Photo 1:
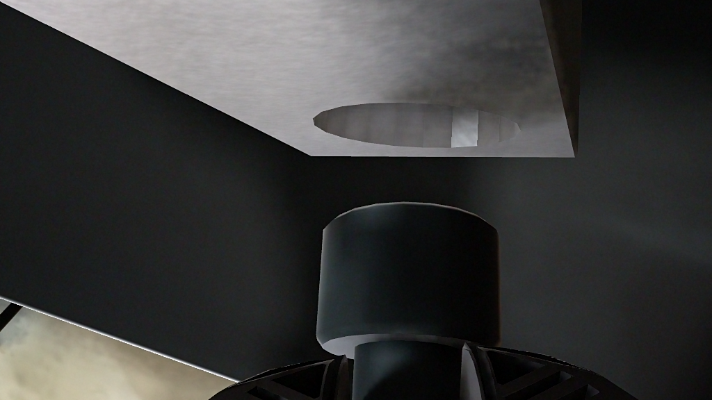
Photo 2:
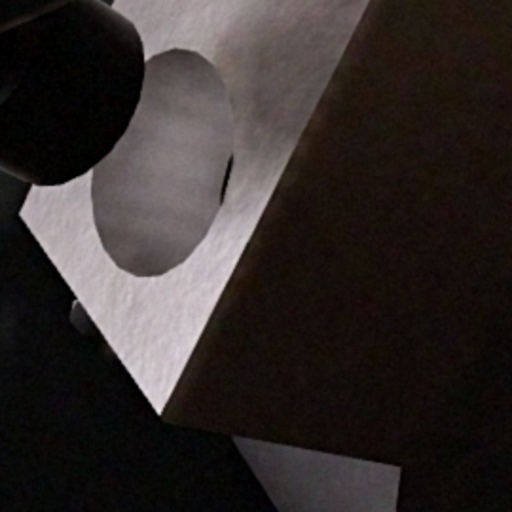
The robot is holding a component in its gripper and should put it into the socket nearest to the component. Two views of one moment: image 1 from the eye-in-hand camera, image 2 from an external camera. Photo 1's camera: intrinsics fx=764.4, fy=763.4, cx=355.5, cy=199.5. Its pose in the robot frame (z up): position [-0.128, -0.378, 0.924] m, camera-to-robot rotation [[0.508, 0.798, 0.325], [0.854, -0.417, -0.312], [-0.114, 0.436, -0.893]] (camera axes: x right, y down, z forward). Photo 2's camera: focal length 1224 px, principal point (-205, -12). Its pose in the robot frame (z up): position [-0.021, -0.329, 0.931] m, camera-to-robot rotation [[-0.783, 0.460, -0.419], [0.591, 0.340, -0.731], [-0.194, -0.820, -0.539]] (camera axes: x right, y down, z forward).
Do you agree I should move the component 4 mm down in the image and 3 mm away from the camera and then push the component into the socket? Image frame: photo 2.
Not yet. Tilt the component's back end 11° down in the image and 9° away from the camera, pivoting on its leading end. Then make that move, and push it straight in.
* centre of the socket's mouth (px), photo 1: (415, 128)
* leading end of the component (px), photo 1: (410, 230)
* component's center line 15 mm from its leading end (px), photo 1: (407, 360)
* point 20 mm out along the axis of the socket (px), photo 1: (406, 288)
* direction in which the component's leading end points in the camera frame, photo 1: [0.05, -0.93, 0.36]
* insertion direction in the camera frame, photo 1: [0.06, -0.99, 0.11]
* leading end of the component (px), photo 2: (75, 99)
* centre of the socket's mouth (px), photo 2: (156, 160)
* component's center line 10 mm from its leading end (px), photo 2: (7, 60)
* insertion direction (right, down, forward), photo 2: [0.93, 0.26, 0.28]
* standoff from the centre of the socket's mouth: 13 mm
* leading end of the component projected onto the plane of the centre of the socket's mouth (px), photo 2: (180, 127)
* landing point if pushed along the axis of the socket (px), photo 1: (416, 119)
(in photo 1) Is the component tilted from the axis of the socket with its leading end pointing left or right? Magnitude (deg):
left, 2°
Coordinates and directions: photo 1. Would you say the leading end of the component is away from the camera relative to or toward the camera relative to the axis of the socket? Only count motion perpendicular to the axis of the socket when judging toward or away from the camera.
toward
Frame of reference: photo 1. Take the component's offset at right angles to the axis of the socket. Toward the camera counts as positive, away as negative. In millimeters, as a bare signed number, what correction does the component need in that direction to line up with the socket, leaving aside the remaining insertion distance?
-5
